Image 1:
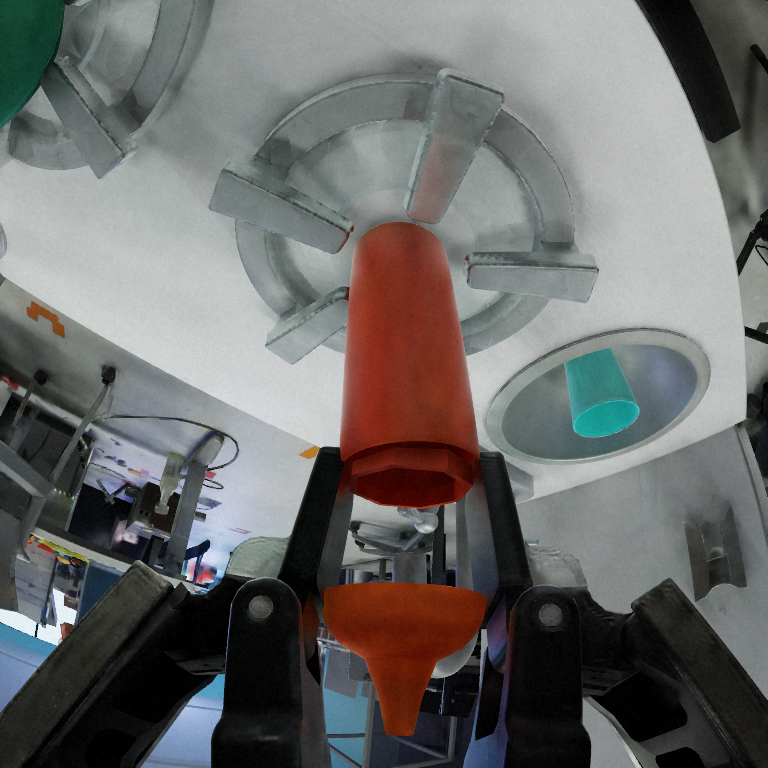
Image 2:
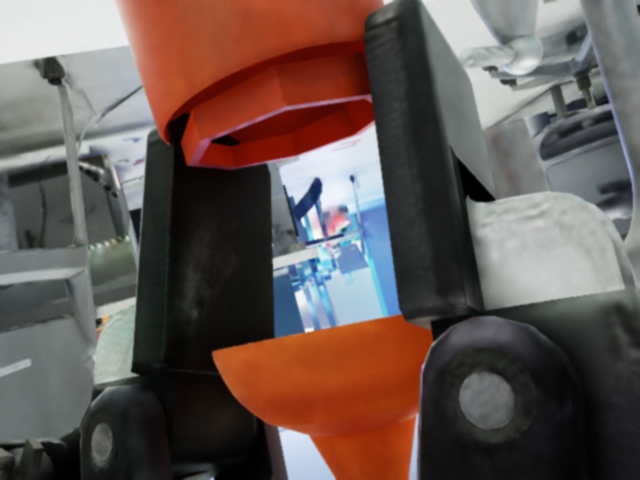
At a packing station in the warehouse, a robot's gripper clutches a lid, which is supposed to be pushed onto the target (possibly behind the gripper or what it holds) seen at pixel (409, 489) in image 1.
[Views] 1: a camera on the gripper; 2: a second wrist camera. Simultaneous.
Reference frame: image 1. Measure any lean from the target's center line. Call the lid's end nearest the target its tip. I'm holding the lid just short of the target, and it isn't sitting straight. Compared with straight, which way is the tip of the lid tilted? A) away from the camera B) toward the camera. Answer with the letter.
A
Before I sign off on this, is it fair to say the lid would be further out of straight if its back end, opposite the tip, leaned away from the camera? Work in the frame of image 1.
No
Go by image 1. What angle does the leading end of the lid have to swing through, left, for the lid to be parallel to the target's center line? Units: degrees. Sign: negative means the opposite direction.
0.9
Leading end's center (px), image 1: (403, 602)
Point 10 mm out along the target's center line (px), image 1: (407, 530)
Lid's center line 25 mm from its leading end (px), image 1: (394, 715)
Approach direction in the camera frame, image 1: [0.07, -0.81, 0.58]
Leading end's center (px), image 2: (342, 323)
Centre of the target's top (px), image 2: (292, 137)
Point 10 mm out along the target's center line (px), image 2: (311, 207)
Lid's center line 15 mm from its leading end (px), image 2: (361, 437)
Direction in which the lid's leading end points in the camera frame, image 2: [-0.16, -0.97, 0.16]
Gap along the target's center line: 26.4 mm
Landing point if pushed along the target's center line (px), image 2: (291, 137)
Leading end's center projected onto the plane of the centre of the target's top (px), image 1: (409, 489)
